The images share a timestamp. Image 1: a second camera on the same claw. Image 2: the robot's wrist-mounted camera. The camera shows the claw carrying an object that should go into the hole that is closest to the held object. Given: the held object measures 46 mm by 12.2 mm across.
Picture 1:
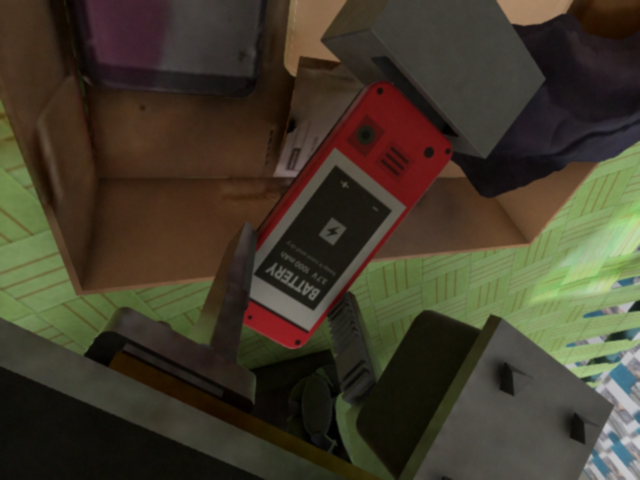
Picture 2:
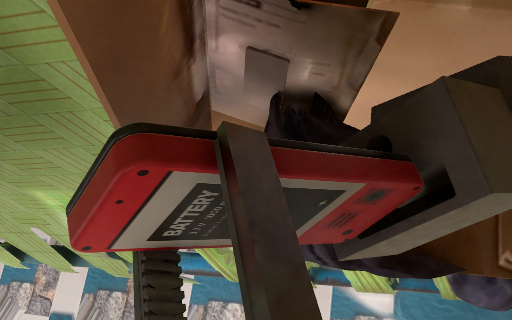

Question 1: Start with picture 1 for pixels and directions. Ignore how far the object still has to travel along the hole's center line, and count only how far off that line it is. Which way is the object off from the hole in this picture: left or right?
right

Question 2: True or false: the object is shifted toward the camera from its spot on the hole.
False
